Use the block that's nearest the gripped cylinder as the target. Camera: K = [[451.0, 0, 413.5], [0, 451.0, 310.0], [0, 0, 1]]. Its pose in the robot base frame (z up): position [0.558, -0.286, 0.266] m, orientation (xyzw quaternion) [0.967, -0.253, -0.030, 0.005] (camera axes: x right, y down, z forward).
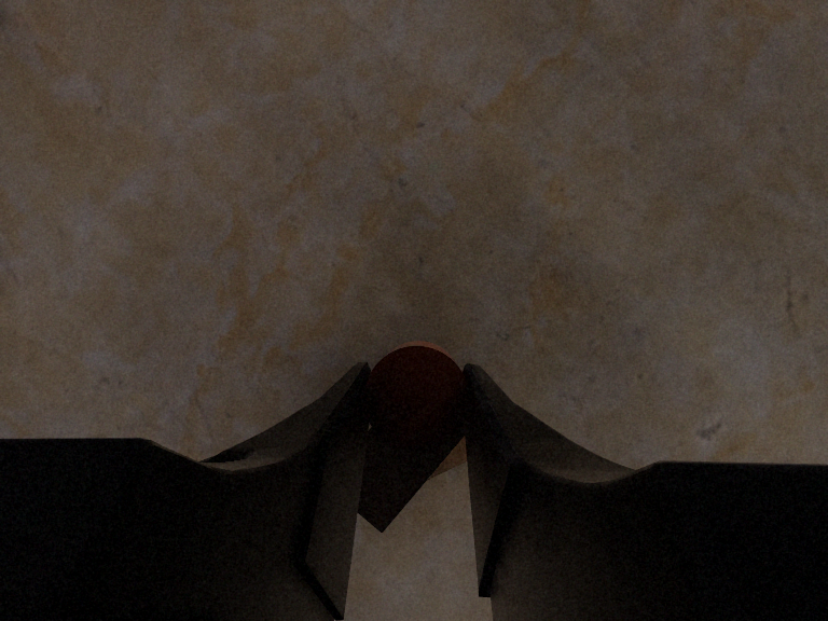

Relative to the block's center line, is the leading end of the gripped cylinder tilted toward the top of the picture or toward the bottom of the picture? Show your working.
Leading end at (418, 383)
20 mm back along its center line: (417, 393)
If it were straight, that would be at (415, 396)
The difference has a component of 2.6 px toward the top of the picture
At about 3.31 px/mm, that's 2.6 / 3.31 = 0.8 mm
Its back end leans asin(0.8 / 20) = 2° that way, so its leading end points toward the bottom of the picture
Answer: Down

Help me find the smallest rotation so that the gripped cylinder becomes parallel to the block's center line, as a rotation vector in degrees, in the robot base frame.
[1, -2, 0]

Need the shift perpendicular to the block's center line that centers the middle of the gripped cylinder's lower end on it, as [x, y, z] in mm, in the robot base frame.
[-21.6, -22.6, 0.0]

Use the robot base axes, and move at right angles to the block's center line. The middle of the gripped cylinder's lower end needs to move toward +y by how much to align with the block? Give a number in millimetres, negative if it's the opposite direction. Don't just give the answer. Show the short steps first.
Move to the right ≈ -7.7 mm, along [0.87, -0.49, 0.00]
Move toward the bottom of the picture ≈ 30.3 mm, along [-0.49, -0.87, 0.00]
y: -7.7 × -0.49 + 30.3 × -0.87 = -22.6 mm
Answer: -22.6

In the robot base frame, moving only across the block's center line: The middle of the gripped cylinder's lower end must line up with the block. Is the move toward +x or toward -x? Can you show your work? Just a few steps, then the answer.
Move to the right ≈ -7.7 mm, along [0.87, -0.49, 0.00]
Move toward the bottom of the picture ≈ 30.3 mm, along [-0.49, -0.87, 0.00]
x: -7.7 × 0.87 + 30.3 × -0.49 = -21.5 mm
Answer: -x

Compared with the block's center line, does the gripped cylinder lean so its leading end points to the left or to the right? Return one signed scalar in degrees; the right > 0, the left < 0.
-1

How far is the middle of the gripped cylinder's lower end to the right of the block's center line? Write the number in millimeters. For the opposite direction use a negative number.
7.7

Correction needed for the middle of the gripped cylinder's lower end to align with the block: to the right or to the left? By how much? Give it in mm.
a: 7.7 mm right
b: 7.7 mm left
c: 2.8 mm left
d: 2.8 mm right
b

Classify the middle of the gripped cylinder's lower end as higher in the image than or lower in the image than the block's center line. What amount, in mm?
30.3 mm higher

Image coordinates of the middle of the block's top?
(400, 451)

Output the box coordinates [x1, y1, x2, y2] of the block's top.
[322, 367, 480, 534]

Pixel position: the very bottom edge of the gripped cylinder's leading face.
(418, 427)

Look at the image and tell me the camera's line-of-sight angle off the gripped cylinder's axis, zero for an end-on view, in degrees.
8

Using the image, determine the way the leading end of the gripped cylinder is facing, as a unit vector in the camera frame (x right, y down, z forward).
[0.03, 0.01, 1.00]

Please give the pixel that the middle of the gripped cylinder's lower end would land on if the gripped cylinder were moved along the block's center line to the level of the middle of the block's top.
(420, 374)
